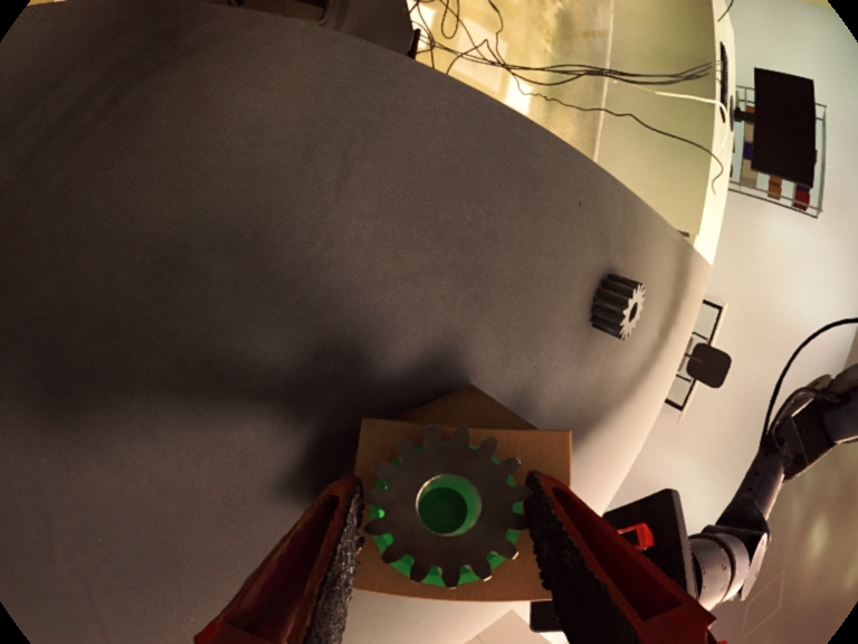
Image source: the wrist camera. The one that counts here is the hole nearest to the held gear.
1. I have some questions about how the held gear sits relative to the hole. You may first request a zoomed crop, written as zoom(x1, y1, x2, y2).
zoom(350, 390, 590, 630)
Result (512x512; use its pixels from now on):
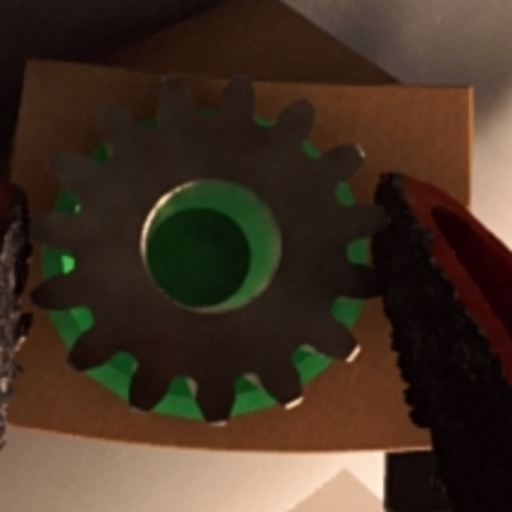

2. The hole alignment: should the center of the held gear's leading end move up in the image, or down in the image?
Down

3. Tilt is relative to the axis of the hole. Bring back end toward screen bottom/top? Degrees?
Toward screen bottom, 8°

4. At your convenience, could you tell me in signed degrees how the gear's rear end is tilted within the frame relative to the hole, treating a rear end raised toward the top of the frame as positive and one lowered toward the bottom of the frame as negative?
+8°
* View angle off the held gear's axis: 5°
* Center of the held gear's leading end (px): (198, 257)

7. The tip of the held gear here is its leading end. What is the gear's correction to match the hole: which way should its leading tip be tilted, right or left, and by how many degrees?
Right, 3 degrees

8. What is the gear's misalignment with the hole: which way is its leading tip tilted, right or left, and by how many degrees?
Left, 3 degrees
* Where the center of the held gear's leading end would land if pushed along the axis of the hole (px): (198, 254)
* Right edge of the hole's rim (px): (347, 259)
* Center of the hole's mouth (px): (205, 266)

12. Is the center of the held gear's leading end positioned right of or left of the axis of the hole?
Left
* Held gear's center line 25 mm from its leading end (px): (211, 246)

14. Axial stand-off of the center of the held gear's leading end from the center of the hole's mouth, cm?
Hard to tell when looking along the axis: about 0.40 to 1.70 cm. A side view would settle it.
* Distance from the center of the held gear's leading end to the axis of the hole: 0.23 cm
